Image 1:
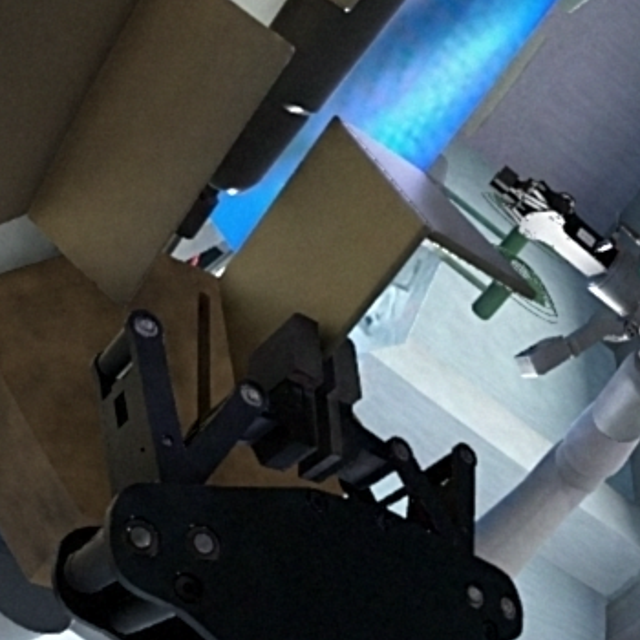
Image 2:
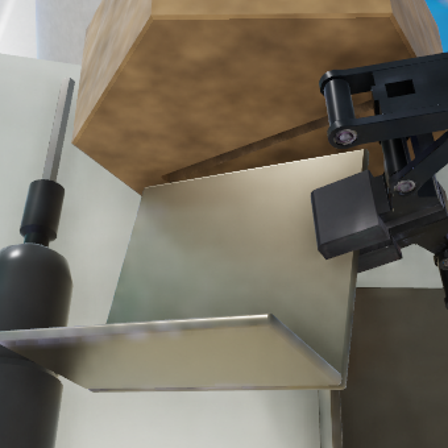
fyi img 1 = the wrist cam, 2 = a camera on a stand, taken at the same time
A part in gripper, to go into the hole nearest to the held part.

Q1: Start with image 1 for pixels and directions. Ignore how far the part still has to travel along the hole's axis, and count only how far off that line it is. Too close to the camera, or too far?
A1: Too far.
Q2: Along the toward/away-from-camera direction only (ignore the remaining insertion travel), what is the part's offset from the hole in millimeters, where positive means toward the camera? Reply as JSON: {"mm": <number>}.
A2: {"mm": -6.6}
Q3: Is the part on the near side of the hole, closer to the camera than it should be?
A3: No
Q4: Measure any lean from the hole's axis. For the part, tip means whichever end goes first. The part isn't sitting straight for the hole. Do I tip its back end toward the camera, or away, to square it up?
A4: Toward
